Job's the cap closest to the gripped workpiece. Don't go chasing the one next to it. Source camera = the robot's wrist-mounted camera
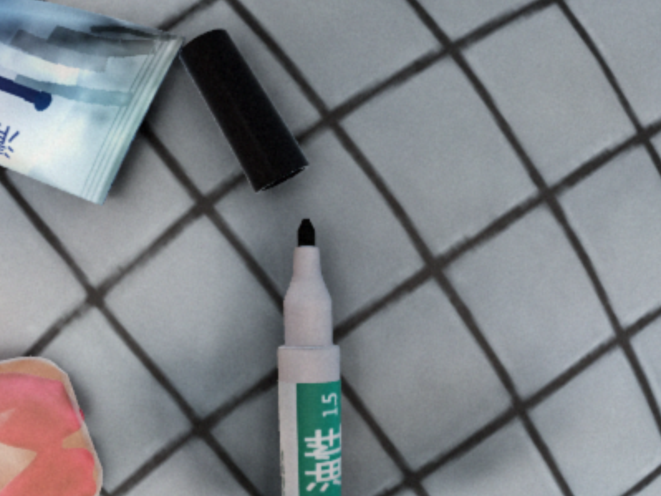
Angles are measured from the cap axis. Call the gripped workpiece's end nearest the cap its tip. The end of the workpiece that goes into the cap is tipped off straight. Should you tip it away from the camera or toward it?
toward

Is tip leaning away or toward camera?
away

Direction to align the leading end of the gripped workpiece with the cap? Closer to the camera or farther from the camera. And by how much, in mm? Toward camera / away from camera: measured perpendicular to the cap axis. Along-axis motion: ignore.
Hard to tell from this view: somewhere between 16 mm closer and 4 mm farther. A closer look or another angle would help.

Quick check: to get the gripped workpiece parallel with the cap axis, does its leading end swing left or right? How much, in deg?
Left, 27°

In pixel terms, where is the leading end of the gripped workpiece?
x=305, y=218

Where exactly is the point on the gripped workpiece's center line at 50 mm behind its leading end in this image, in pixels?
x=310, y=421

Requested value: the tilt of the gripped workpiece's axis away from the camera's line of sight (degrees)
82°

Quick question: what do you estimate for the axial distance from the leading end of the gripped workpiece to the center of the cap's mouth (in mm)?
11 mm

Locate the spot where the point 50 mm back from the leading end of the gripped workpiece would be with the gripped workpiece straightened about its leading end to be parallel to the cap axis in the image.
x=397, y=393
